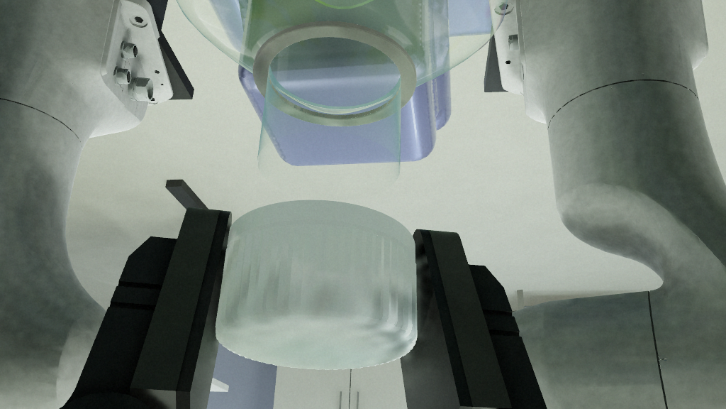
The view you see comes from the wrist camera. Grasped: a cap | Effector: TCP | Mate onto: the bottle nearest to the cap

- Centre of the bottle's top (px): [334, 82]
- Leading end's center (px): [321, 245]
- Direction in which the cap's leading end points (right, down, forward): [0.02, -0.87, 0.49]
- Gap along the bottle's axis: 0.0342 m
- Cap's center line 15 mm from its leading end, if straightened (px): [315, 332]

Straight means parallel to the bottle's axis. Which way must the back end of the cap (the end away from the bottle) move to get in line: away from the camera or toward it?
Away from the camera

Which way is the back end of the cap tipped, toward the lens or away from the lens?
Toward the lens
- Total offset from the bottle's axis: 0.0003 m
